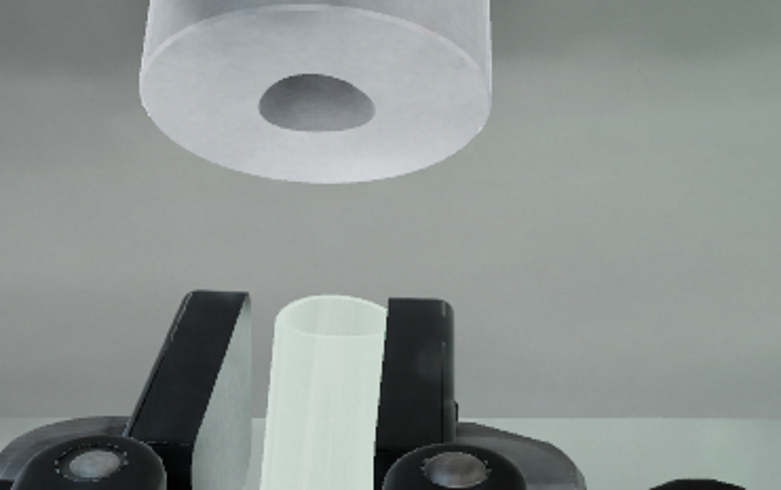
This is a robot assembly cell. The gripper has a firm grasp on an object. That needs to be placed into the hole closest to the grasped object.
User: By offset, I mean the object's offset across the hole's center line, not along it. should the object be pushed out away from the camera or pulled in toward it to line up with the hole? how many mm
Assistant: pushed out away from the camera, 5.3 mm
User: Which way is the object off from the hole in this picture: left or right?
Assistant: right
